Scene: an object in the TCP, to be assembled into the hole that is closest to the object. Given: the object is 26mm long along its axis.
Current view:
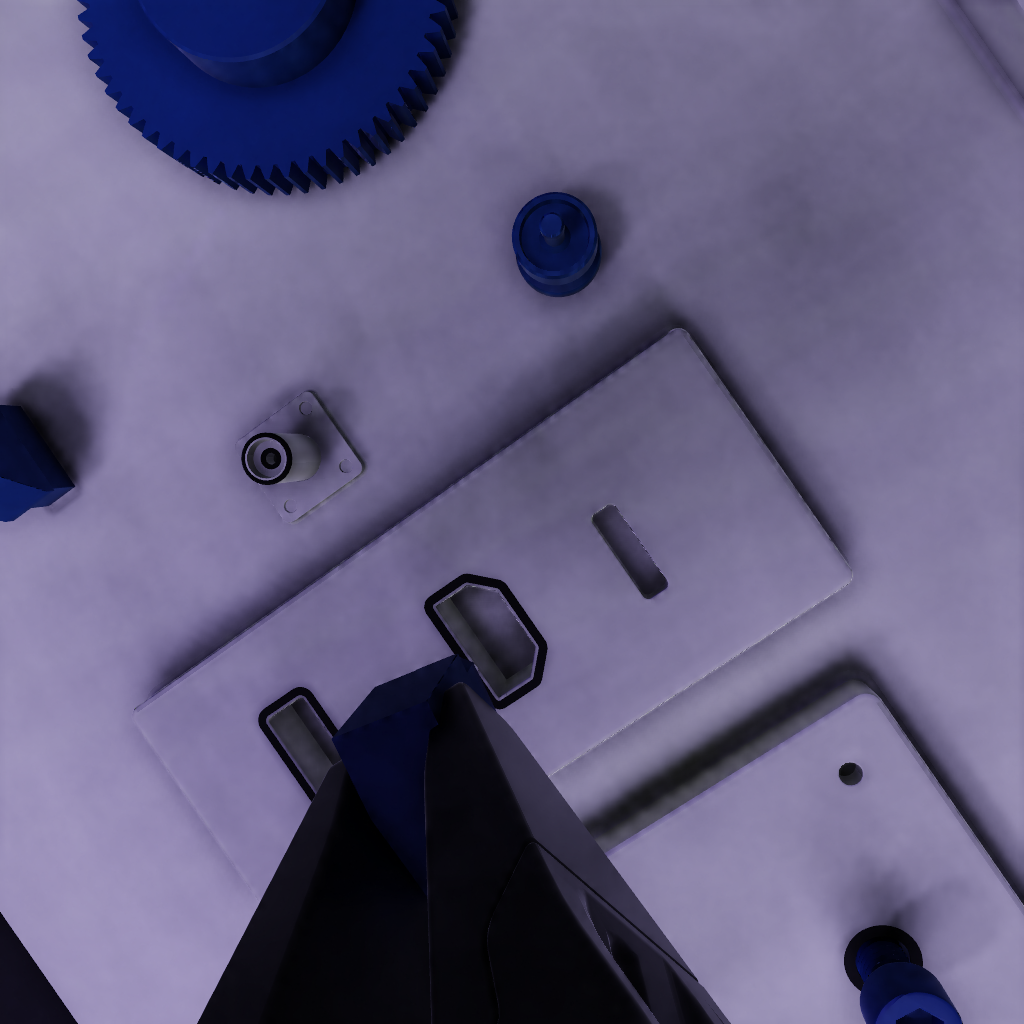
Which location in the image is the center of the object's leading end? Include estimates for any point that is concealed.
(466, 712)
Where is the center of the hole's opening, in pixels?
(491, 635)
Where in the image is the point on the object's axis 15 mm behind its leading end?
(442, 760)
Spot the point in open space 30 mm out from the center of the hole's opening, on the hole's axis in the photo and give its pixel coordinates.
(463, 682)
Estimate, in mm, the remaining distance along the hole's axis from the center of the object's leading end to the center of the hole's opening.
Unclear from nearly end-on: probably 20 to 36 mm. A look from the side would settle it.
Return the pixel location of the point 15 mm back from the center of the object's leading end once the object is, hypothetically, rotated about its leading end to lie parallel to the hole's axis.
(447, 748)
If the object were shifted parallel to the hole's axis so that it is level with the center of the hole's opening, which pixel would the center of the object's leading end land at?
(491, 665)
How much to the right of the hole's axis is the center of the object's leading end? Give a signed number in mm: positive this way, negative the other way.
-0.1
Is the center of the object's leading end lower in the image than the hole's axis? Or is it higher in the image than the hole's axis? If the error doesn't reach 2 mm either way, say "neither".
lower
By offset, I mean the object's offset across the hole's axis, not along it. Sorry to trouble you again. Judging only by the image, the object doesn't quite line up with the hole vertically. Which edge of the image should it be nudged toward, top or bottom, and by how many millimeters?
Top, 5.1 mm
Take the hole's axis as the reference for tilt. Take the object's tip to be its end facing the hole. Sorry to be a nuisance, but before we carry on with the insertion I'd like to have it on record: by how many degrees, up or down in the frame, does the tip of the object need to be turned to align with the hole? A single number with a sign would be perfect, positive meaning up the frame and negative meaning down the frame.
-5.6°
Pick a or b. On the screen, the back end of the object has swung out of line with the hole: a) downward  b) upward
a
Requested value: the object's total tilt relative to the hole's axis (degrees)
6.2
